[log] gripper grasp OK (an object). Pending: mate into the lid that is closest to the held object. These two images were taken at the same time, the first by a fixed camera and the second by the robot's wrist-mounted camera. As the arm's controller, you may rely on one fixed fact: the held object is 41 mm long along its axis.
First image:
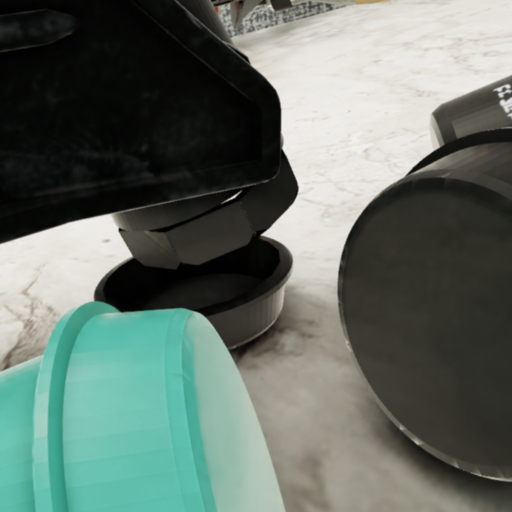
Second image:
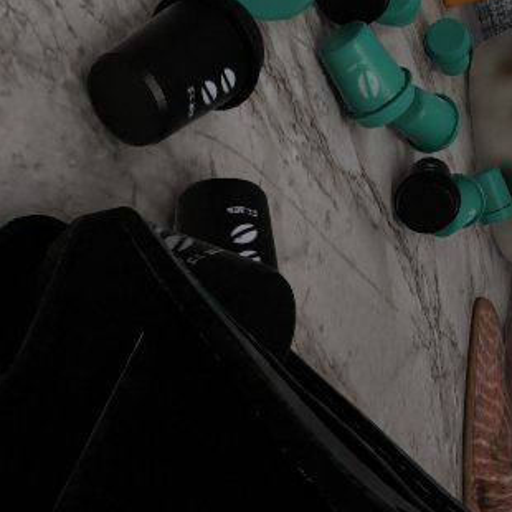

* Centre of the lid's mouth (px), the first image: [188, 270]
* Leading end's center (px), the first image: [213, 215]
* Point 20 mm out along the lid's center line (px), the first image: [165, 166]
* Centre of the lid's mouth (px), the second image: [44, 300]
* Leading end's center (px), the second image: [94, 282]
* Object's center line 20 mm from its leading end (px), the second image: [165, 309]
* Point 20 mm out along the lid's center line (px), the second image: [115, 304]
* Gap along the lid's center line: 9.7 mm
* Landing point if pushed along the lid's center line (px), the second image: [62, 281]
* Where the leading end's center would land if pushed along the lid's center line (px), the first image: [223, 265]
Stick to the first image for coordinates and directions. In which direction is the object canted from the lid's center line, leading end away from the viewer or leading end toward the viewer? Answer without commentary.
Away
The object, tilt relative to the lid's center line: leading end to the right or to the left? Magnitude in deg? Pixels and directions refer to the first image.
14° right
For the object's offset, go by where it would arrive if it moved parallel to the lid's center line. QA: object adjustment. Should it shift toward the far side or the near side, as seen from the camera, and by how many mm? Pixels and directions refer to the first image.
Far side, 1.2 mm
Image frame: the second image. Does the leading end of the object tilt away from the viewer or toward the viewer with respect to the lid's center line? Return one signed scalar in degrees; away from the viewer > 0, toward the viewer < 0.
4
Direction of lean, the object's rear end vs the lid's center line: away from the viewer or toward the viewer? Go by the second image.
Toward
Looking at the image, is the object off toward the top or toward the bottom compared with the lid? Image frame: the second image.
It's off toward the top of the image.
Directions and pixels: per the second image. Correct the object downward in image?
Yes
